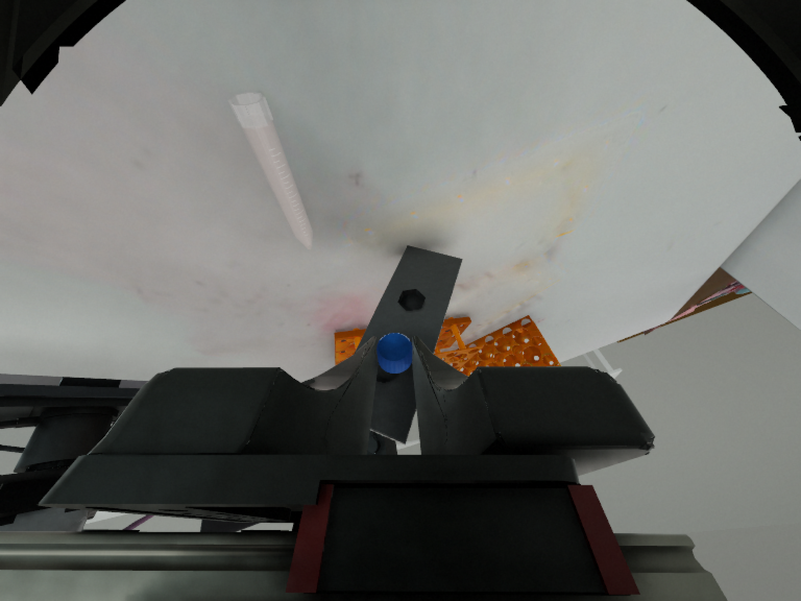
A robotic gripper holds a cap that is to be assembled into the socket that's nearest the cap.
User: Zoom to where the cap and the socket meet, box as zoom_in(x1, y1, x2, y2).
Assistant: zoom_in(330, 320, 440, 430)
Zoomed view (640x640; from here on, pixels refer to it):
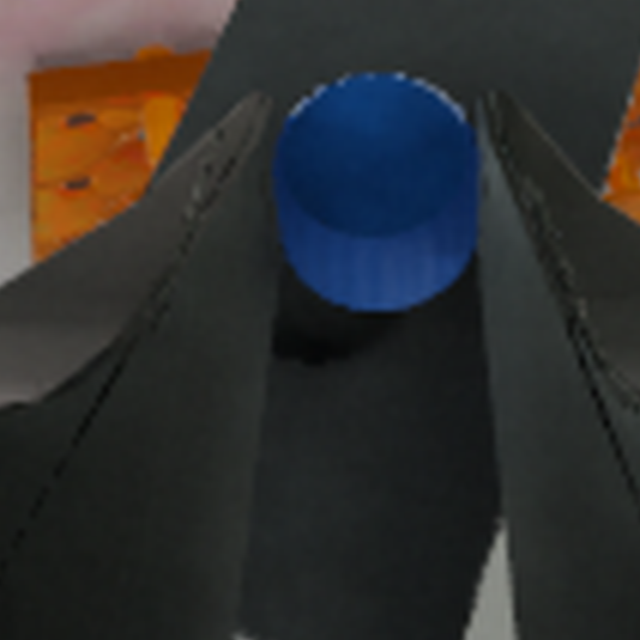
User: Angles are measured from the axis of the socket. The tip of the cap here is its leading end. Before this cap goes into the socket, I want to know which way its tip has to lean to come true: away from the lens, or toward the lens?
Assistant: Away from the lens
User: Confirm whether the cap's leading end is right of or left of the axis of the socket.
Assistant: Right
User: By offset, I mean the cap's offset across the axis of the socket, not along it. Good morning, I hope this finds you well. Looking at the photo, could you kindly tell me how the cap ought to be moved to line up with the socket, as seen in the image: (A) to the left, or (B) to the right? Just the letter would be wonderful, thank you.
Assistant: A
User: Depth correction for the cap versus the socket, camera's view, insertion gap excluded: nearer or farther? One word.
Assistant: farther
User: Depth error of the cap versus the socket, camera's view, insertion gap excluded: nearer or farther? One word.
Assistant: nearer
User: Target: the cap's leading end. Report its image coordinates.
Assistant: (380, 215)
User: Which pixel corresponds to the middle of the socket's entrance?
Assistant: (319, 263)
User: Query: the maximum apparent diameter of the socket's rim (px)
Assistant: 197
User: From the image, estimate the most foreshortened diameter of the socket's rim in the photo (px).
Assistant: 188
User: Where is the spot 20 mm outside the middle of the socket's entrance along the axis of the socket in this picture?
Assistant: (305, 204)
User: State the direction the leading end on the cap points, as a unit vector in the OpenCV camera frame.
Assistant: [0.03, 0.67, 0.74]
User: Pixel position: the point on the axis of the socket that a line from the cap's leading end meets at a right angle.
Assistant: (302, 190)
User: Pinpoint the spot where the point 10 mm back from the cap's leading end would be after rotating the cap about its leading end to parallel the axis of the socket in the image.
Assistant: (376, 180)
